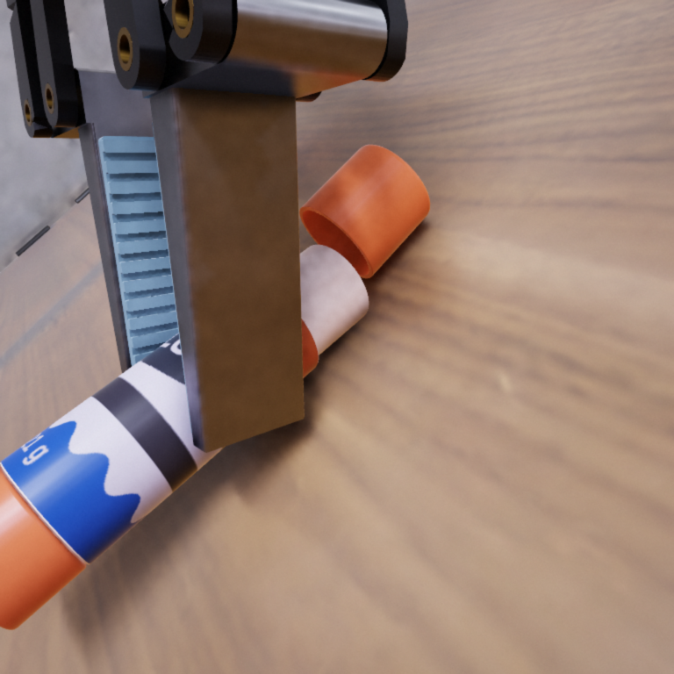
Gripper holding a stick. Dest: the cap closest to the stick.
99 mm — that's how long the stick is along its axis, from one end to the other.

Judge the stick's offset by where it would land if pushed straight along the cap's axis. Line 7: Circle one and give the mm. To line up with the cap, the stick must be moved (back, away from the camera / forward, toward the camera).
Back, away from the camera, 2.7 mm
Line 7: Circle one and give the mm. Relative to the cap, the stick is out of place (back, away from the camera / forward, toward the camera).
Forward, toward the camera, 2.7 mm
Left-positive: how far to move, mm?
7.0 mm
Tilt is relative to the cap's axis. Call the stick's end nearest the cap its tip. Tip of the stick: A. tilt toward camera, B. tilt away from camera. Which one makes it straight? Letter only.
A
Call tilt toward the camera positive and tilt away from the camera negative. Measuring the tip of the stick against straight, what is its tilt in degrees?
-16°
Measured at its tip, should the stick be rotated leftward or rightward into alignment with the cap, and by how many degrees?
Leftward, 8°
